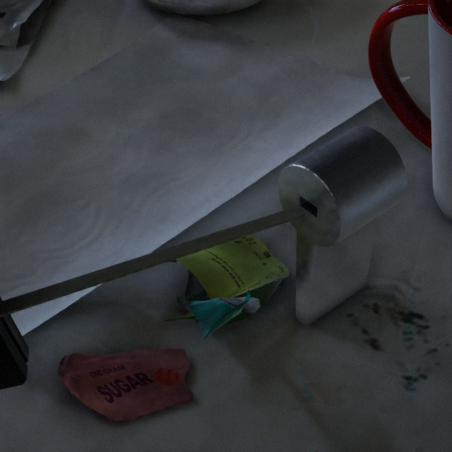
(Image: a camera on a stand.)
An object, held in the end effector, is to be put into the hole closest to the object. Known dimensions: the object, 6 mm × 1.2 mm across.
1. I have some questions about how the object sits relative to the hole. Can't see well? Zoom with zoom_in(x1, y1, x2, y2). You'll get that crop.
zoom_in(240, 170, 340, 270)
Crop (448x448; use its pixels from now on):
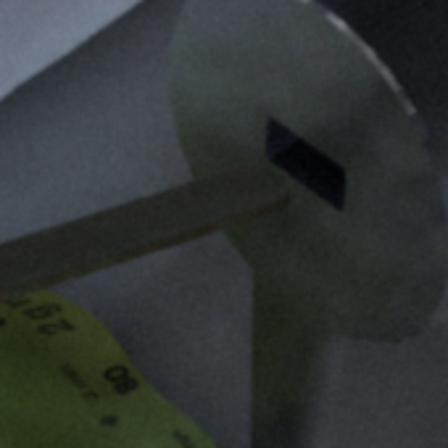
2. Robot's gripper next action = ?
Tilt the object's tail end 10.7° down in the image and 5.3° farther from the camera, pivoting on its leading end. Shift the object 3 mm closer to the camera. Then guide it straight in.
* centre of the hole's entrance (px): (305, 163)
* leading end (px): (277, 182)
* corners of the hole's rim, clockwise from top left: (267, 114), (346, 170), (343, 213), (265, 157)
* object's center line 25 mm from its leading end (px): (58, 254)
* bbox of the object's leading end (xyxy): [256, 159, 299, 205]
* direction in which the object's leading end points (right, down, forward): [0.80, -0.26, 0.54]
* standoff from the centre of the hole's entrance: 2 mm
